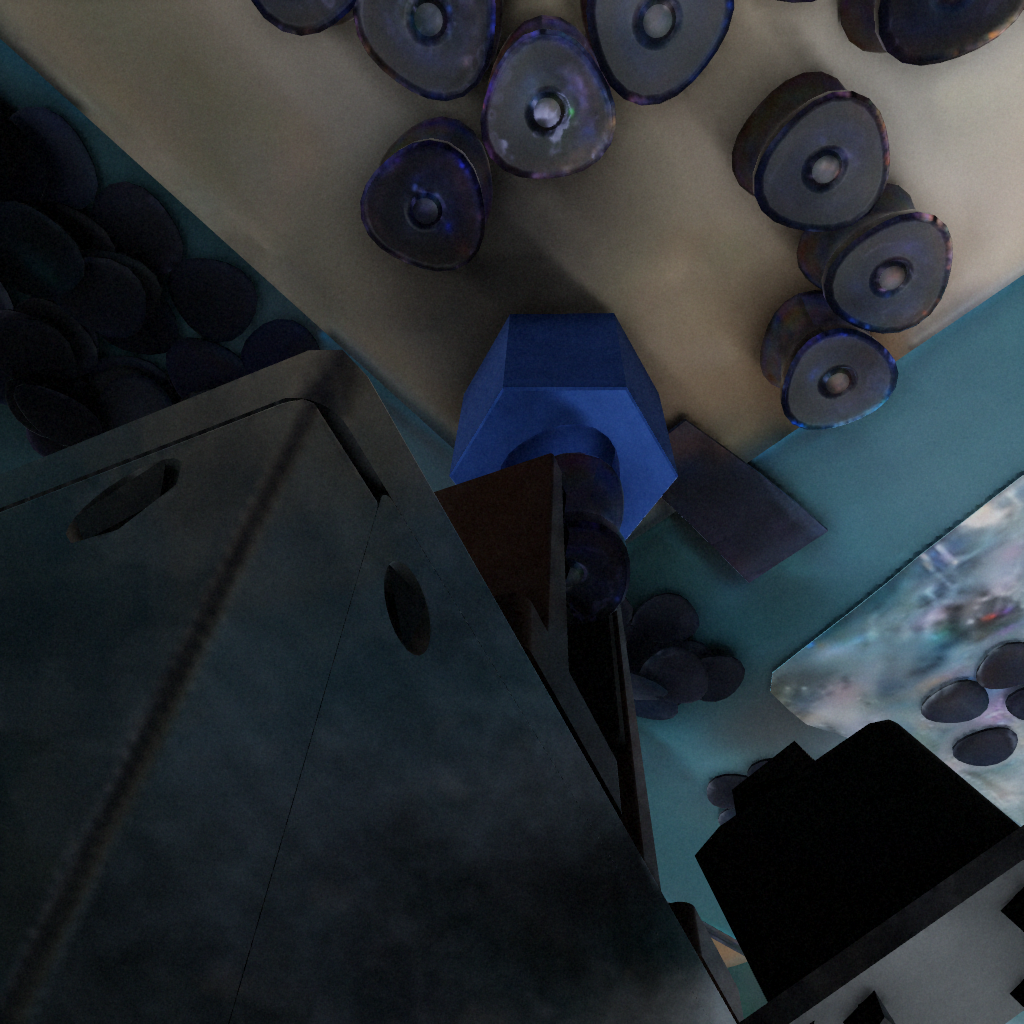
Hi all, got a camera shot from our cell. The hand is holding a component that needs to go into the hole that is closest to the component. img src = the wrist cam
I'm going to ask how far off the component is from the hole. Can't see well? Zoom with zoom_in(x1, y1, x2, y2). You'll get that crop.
zoom_in(450, 380, 670, 600)
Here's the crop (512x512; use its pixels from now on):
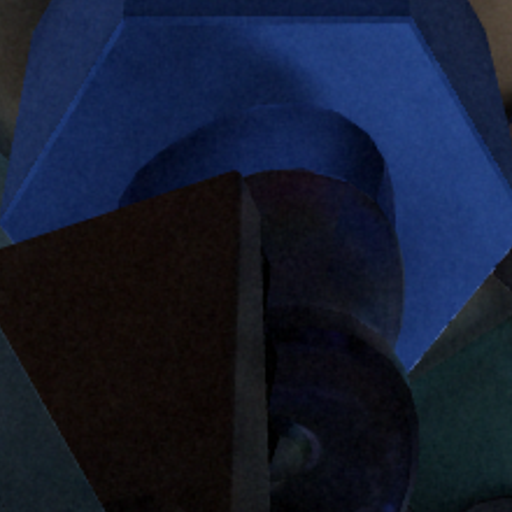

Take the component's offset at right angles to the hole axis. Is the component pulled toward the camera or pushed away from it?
pulled

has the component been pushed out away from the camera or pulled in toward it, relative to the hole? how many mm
pulled in toward the camera, 2 mm

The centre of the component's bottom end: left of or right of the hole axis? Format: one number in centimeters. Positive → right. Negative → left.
0.0

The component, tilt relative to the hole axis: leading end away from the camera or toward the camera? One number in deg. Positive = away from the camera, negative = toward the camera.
0
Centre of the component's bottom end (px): (266, 288)
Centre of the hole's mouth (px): (263, 227)
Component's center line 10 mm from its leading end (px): (268, 365)
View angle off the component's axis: 36 degrees
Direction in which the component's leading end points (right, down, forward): [0.04, -0.60, 0.80]
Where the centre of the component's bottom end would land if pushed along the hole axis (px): (264, 208)
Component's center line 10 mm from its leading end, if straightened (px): (269, 365)
